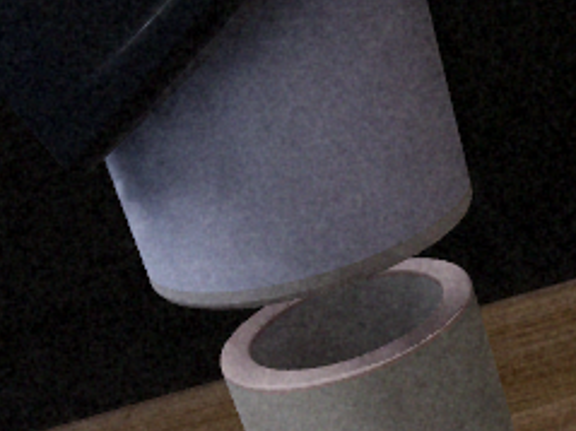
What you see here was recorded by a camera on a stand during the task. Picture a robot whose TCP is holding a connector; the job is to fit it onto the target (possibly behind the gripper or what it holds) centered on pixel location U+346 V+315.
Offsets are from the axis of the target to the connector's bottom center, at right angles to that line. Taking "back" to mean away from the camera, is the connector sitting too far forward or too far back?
too far back
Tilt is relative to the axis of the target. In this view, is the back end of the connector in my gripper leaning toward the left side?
No
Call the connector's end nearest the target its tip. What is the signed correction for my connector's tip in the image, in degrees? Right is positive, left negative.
2°
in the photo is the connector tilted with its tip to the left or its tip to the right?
left
